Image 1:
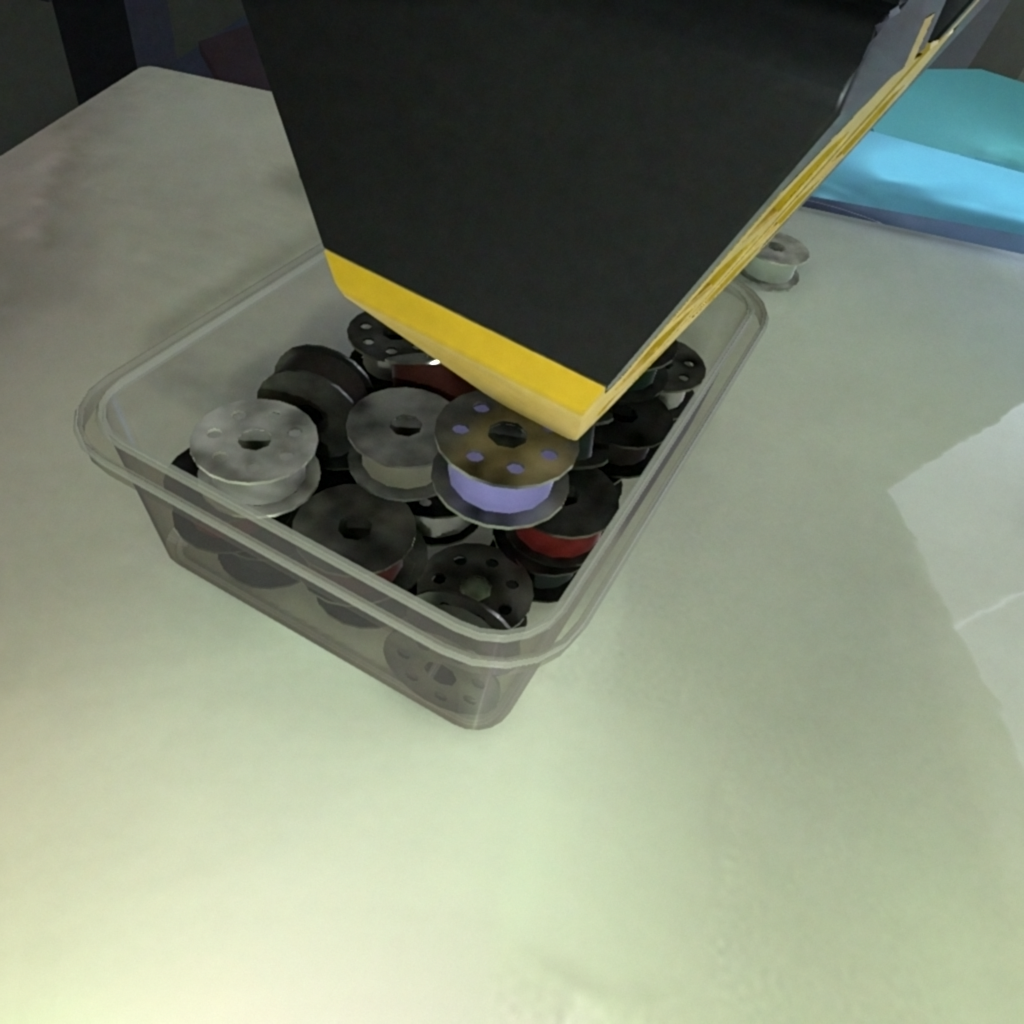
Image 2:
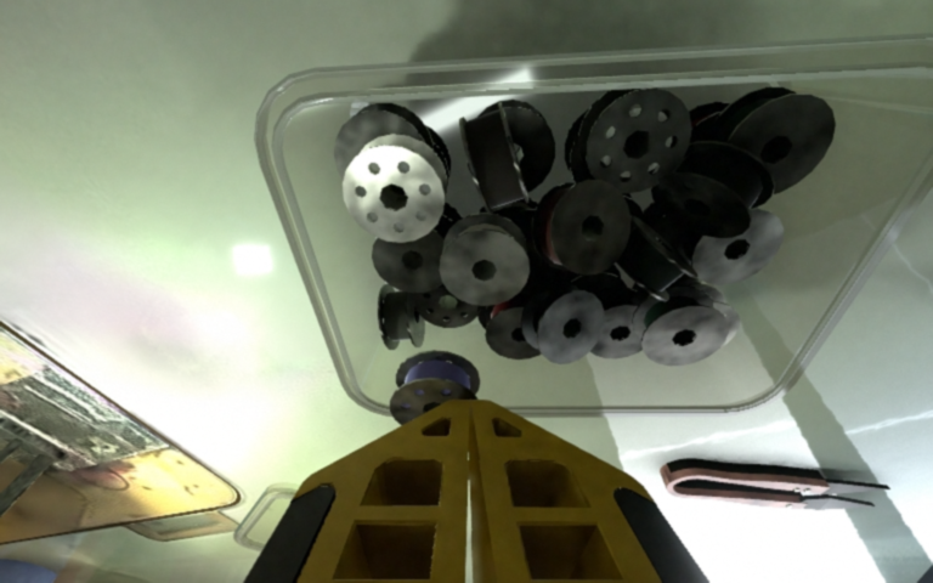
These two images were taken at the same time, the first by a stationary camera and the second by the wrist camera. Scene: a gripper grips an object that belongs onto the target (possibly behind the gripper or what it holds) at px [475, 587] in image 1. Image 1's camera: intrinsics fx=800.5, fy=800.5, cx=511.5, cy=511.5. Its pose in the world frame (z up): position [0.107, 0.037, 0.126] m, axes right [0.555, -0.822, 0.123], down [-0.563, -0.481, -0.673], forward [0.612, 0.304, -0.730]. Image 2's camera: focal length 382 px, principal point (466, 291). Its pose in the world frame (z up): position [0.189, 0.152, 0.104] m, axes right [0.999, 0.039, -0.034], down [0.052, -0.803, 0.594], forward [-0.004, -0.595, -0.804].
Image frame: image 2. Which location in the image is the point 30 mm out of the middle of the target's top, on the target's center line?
(439, 378)
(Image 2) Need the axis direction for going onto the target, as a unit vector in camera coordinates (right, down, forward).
[0.03, -0.59, 0.80]
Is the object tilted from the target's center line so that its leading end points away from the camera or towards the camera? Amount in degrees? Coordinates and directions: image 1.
towards, 1°
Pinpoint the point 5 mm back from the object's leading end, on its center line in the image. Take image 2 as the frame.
(436, 396)
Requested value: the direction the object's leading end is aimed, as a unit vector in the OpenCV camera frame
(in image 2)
[0.02, -0.59, 0.80]
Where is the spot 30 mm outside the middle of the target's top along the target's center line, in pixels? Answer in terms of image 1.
(493, 467)
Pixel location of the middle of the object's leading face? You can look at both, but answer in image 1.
(500, 477)
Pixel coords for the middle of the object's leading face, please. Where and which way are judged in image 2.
(438, 380)
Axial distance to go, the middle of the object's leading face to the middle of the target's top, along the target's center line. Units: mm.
29.2 mm
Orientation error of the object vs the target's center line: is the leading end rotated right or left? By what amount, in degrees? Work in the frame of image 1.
0°
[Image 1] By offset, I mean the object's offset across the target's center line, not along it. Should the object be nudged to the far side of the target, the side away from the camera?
Yes
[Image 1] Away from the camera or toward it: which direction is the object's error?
Toward the camera.
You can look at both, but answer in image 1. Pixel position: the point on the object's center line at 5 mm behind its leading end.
(504, 453)
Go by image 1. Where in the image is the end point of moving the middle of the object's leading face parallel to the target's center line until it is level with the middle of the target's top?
(481, 593)
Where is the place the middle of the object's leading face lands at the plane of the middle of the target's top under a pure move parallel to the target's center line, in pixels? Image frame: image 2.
(447, 306)
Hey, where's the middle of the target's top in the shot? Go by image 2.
(448, 302)
